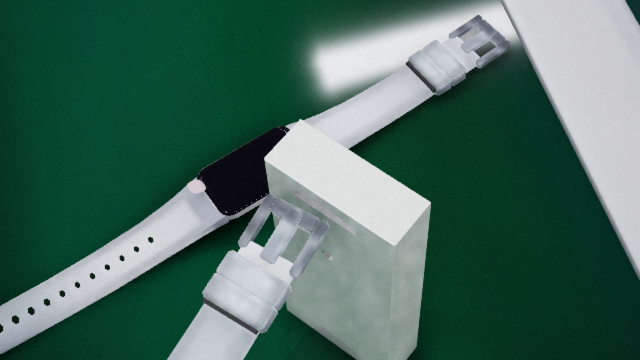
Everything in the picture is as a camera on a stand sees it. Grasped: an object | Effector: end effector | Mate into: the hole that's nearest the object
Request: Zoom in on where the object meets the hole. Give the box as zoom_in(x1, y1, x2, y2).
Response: zoom_in(90, 60, 390, 360)
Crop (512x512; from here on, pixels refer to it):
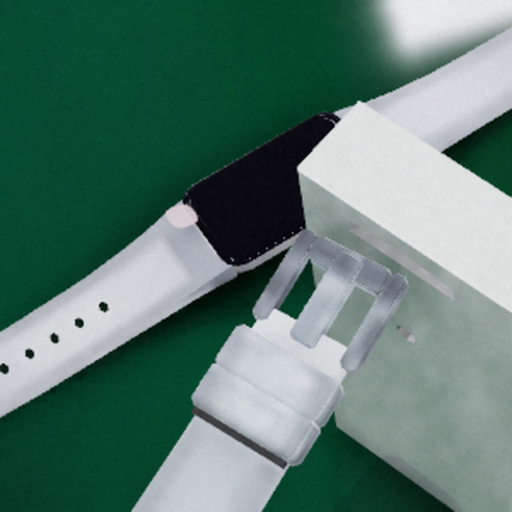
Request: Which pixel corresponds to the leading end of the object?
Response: (359, 251)
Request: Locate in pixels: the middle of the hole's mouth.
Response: (400, 258)
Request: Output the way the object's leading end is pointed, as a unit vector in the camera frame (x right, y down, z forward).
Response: [0.54, -0.81, 0.22]
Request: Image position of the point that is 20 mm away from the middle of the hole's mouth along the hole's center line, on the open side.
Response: (324, 345)
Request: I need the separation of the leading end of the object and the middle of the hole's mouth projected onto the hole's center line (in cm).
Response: 0.5 cm
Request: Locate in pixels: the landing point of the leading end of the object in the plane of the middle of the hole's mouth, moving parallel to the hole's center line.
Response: (377, 232)
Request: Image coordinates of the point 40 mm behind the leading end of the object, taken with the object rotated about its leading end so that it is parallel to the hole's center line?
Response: (200, 431)
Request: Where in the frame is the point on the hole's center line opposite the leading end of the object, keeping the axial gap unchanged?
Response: (383, 278)
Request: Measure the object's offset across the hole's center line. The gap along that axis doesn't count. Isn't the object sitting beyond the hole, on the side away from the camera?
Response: No
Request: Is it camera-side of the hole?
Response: Yes.
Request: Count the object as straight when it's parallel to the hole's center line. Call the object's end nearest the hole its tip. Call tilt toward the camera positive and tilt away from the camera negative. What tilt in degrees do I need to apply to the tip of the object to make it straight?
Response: -10°
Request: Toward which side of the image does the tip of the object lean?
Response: Left
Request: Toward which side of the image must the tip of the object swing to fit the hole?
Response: Right
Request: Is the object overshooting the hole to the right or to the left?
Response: left
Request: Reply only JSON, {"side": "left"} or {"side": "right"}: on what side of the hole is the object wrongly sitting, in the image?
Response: {"side": "left"}
